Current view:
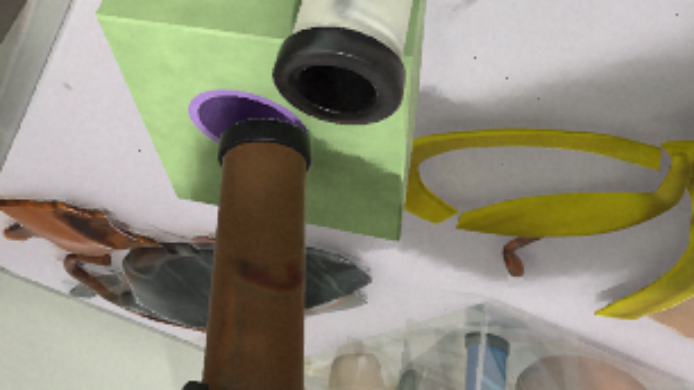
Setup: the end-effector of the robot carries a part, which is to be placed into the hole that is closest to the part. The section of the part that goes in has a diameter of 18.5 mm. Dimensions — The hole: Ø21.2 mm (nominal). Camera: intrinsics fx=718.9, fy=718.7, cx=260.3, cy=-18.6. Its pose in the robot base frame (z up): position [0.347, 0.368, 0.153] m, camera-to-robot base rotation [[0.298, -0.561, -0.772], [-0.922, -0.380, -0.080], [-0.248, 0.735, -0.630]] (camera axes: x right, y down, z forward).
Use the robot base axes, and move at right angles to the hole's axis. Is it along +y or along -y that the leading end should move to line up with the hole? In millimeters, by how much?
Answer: +y, 4.2 mm
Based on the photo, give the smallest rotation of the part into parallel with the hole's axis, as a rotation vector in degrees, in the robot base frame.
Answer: [-10, -6, 0]
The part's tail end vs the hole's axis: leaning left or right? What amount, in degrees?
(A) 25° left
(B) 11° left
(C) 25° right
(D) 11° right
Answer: D
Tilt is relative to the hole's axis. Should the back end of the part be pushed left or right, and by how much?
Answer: Left, 11°
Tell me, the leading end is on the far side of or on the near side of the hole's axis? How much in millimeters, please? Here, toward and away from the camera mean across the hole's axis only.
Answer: near side, 0.9 mm
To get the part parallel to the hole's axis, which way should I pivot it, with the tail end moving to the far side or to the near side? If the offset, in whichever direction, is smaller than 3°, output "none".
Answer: far side
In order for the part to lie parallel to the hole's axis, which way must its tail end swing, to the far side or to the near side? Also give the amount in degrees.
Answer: far side, 4°
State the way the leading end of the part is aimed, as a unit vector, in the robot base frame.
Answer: [-0.10, 0.17, -0.98]
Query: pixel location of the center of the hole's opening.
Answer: (247, 125)
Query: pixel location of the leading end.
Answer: (265, 141)
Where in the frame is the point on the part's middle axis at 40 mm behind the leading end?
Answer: (253, 359)
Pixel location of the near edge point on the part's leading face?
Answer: (272, 117)
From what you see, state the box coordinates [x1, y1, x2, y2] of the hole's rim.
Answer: [197, 95, 298, 152]
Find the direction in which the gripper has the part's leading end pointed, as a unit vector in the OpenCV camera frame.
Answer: [0.05, -0.73, 0.68]
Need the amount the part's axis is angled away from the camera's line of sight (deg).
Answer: 59°
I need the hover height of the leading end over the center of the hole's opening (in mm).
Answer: 2.9 mm
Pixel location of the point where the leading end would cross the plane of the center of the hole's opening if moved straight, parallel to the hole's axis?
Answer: (269, 129)
